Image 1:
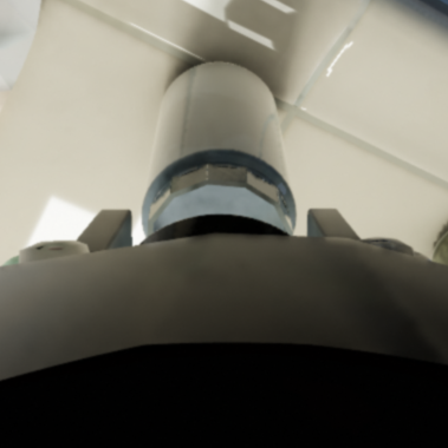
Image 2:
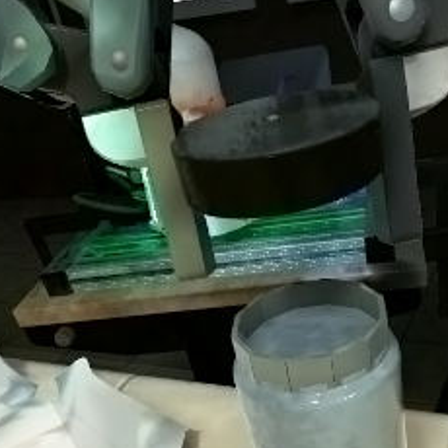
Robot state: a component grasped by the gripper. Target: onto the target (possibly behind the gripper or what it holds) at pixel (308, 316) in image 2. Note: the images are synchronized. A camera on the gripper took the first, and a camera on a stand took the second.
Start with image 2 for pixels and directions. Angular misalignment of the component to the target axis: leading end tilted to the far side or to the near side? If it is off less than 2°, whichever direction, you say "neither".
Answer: neither

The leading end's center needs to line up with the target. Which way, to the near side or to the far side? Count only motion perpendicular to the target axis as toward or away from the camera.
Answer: near side

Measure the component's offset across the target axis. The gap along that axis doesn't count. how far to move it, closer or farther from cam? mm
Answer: closer, 7.1 mm

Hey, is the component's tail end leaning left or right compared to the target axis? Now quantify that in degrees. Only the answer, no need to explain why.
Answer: left, 1°

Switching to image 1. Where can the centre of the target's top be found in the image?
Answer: (219, 243)

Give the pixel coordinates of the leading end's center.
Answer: (220, 299)

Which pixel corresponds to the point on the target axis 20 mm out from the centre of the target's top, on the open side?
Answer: (220, 292)

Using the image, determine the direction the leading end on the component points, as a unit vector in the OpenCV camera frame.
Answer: [-0.04, -0.48, 0.88]

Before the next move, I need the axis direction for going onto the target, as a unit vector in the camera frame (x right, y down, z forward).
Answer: [-0.05, -0.47, 0.88]

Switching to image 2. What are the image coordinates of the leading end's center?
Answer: (283, 177)

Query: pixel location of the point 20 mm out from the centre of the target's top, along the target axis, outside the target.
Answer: (295, 238)

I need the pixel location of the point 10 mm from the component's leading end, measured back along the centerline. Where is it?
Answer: (275, 129)

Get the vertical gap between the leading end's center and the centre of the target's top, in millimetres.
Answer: 31.4 mm

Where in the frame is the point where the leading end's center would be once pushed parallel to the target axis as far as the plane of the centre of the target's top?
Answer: (305, 302)

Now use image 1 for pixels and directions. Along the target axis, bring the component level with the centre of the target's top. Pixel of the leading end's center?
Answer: (219, 220)

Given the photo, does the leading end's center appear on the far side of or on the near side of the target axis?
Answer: near side

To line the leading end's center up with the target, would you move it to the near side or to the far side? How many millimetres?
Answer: far side, 7.1 mm
